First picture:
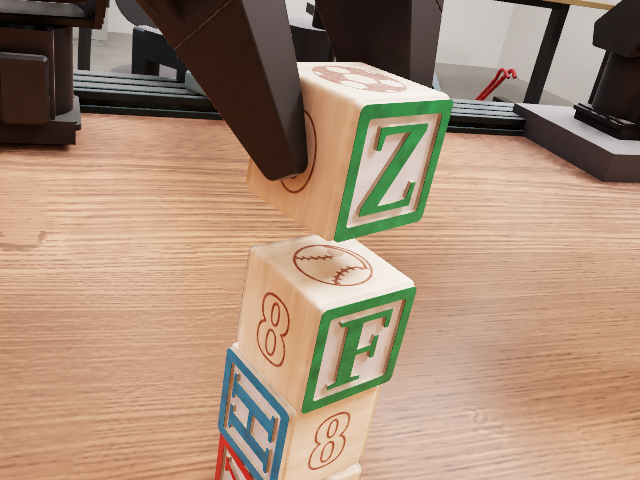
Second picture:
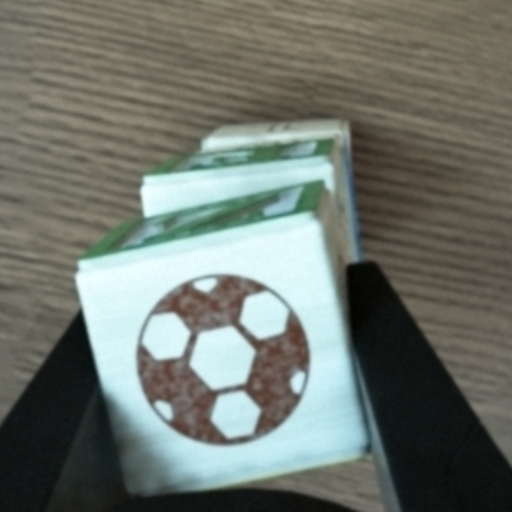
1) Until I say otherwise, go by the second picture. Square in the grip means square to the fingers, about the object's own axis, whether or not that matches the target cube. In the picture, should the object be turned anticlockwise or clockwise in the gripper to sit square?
clockwise
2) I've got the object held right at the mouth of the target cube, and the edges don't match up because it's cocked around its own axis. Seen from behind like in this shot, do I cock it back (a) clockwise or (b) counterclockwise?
a
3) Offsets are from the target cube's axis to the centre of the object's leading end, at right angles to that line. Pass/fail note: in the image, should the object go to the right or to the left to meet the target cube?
To the left
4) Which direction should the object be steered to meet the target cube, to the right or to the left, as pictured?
It should be steered to the left.
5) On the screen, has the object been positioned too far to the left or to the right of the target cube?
It has been positioned too far to the right.
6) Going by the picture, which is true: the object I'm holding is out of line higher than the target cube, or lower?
lower
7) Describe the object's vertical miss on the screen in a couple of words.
Too far down
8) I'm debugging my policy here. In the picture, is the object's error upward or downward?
Downward
